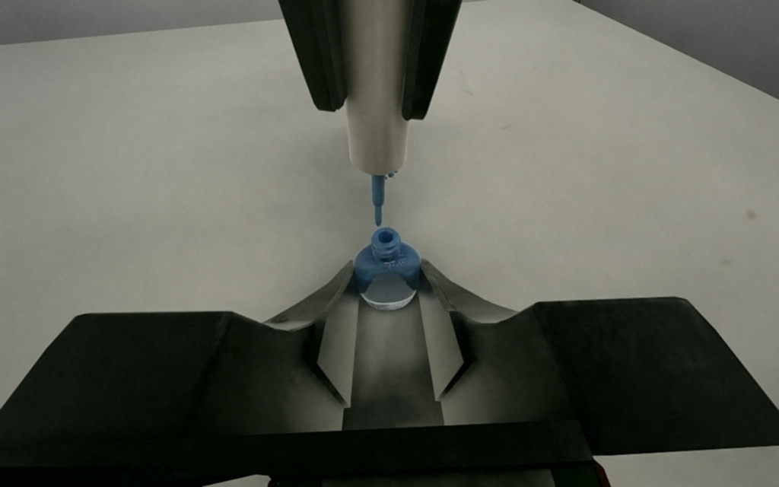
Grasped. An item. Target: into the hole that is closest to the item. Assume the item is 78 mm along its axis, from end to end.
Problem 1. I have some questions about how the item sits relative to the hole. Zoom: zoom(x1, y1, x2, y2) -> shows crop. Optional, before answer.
zoom(310, 150, 410, 250)
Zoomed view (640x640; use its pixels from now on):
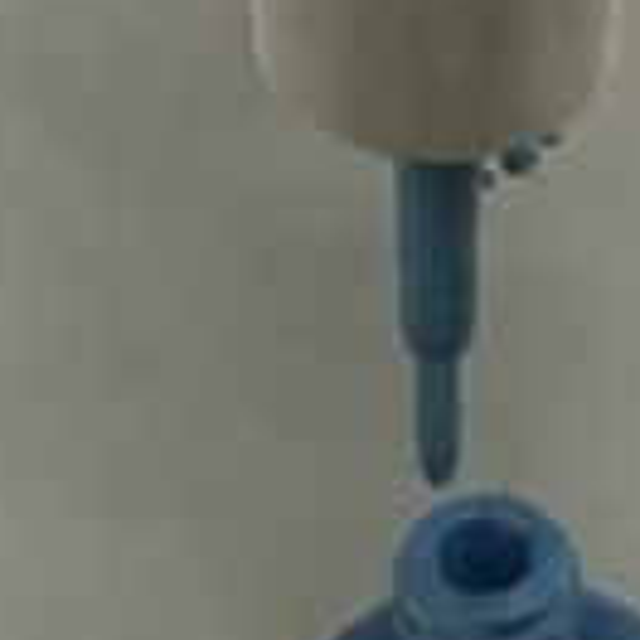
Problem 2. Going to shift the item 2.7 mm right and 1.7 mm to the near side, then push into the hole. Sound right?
No. Swing the item's tail end 2.4° left and 3.0° to the far side, pivoting on its lower end. Then make that move, and push it straight in.
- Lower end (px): (438, 479)
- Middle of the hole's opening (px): (484, 554)
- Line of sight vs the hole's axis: 37.1°
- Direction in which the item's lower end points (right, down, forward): [-0.03, 0.54, 0.84]
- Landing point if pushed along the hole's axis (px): (442, 536)
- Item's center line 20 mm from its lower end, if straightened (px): (421, 241)
